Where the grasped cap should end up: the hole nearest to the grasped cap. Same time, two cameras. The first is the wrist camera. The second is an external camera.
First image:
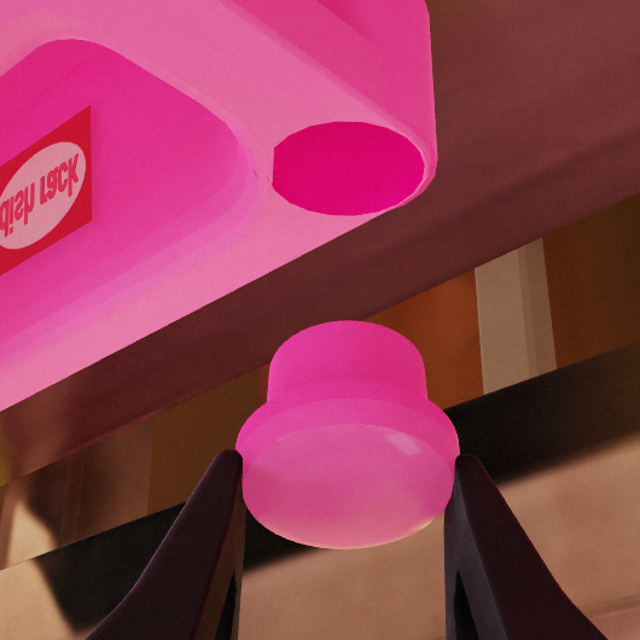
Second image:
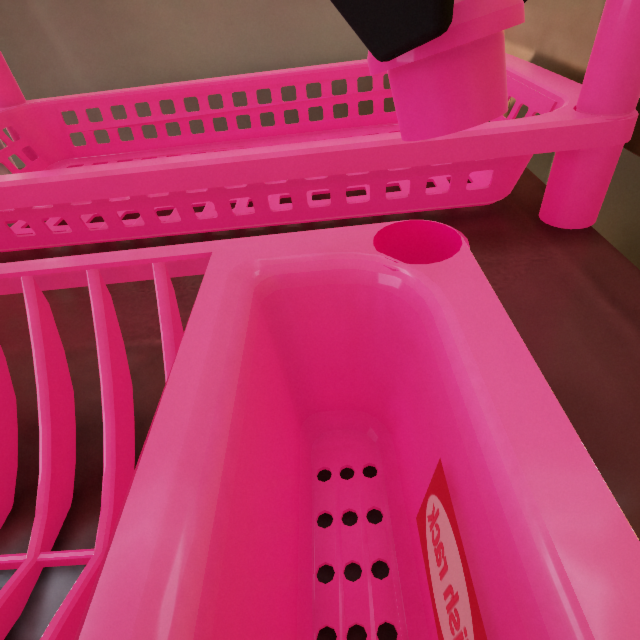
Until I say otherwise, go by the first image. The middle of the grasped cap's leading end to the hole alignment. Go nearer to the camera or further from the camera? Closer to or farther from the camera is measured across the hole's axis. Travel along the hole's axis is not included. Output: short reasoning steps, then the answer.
The first image: leading end at [347, 374], hole at [345, 170]
The second image: leading end at [452, 124], hole at [416, 240]
Let g be the gap along the axis, d the offset away from the first image's camera, and s the offset to the right in the first image
s ≈ 0.2 mm
In the first image it looks 28.9 mm out along the axis: 0.8 g + 0.6 d = 28.9
In the second image it looks 24.9 mm out along the axis: 0.87 g - 0.25 d + 0.43 s = 24.9
Solving: g = 30.6 mm, d = 7.3 mm
Answer: nearer
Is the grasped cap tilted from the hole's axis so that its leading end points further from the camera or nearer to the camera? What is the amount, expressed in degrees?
further, 16°
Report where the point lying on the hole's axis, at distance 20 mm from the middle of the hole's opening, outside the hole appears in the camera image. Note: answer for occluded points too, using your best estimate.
[345, 284]
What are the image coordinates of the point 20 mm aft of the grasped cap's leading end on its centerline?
[348, 490]
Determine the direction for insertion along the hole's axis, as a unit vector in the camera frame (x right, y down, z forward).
[-0.05, -0.86, 0.51]
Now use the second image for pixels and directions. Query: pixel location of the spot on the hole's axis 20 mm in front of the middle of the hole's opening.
[420, 168]
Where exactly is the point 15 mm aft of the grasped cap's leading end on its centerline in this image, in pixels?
[441, 44]
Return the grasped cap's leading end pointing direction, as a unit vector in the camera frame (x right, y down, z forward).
[0.29, 0.83, 0.47]
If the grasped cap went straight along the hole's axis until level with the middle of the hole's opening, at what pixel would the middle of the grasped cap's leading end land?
[440, 247]
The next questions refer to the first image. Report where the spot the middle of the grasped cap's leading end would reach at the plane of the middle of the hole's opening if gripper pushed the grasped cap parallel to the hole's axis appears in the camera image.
[346, 197]
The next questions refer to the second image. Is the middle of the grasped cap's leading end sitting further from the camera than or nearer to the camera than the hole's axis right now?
nearer
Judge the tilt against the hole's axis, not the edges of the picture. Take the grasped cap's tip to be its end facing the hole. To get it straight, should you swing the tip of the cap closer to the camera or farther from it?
farther
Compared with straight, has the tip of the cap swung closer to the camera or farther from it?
closer
